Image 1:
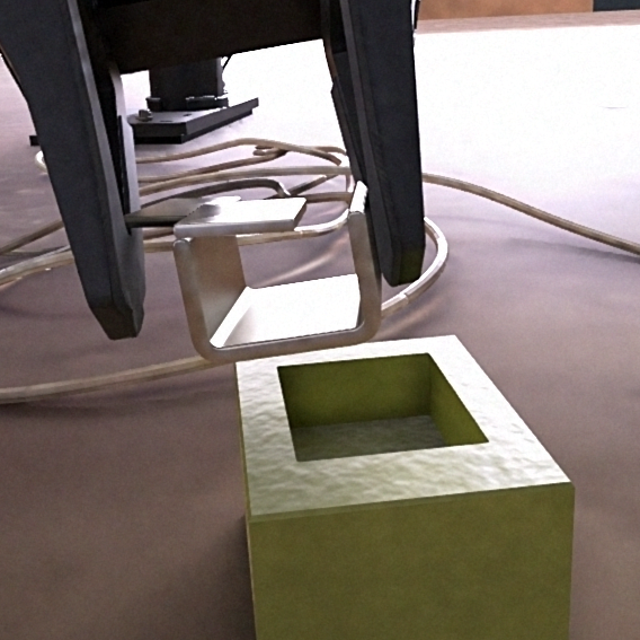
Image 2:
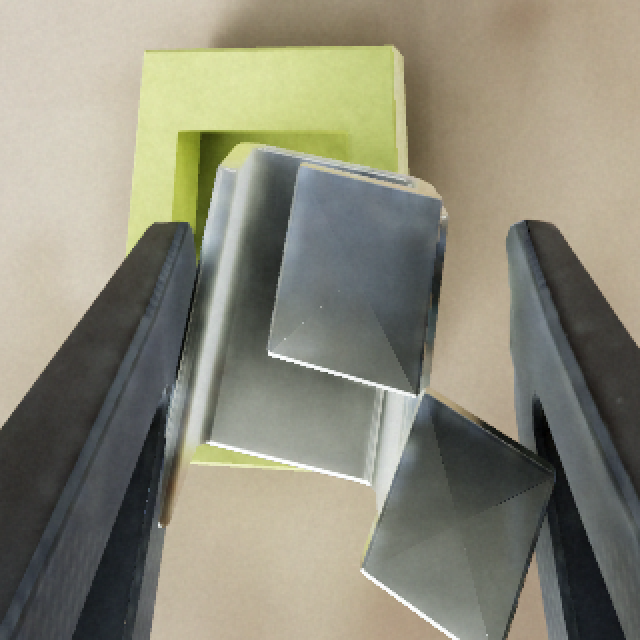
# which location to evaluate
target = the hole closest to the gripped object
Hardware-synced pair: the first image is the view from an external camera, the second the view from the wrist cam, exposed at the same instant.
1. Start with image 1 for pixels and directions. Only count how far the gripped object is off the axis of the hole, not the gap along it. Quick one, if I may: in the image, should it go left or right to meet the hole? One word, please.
right
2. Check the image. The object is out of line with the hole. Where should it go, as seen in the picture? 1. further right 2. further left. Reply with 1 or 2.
1
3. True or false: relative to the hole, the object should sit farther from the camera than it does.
False
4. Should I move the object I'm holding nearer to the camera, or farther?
I should move it nearer.
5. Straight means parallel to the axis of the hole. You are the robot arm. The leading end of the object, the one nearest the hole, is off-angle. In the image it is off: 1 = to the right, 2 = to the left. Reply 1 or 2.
1
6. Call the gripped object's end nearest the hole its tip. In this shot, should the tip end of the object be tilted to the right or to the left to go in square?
It should be tilted to the left.
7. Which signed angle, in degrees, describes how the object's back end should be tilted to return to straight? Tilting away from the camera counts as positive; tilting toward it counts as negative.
-5°
